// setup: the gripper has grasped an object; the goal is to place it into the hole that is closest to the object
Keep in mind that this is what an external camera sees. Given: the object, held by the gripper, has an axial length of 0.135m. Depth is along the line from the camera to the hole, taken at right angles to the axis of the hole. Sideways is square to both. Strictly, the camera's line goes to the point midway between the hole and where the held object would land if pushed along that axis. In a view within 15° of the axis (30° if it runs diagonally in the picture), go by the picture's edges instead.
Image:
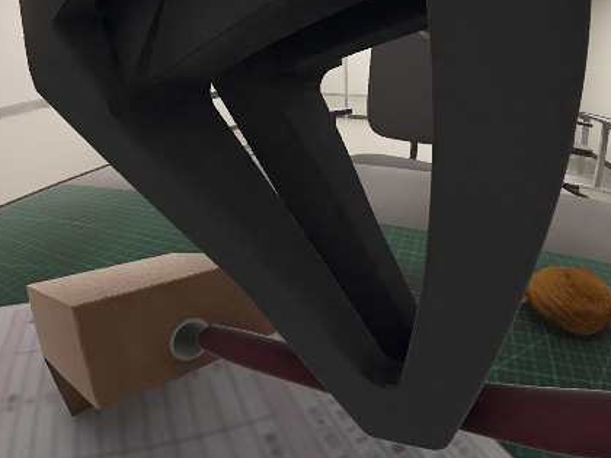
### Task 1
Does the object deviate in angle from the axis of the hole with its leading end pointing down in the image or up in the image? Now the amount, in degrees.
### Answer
2 degrees up
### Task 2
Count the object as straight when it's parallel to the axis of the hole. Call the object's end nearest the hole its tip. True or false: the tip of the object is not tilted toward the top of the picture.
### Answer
False
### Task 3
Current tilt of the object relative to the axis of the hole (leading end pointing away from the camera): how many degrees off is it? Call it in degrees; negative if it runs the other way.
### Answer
-1
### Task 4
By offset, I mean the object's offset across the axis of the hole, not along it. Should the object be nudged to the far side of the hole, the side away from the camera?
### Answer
No
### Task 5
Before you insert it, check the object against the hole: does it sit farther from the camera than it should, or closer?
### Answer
Farther
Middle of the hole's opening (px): (191, 339)
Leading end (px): (204, 335)
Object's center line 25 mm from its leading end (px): (280, 359)
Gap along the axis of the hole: 0.23 cm
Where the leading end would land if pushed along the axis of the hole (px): (198, 334)
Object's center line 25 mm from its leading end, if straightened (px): (279, 355)
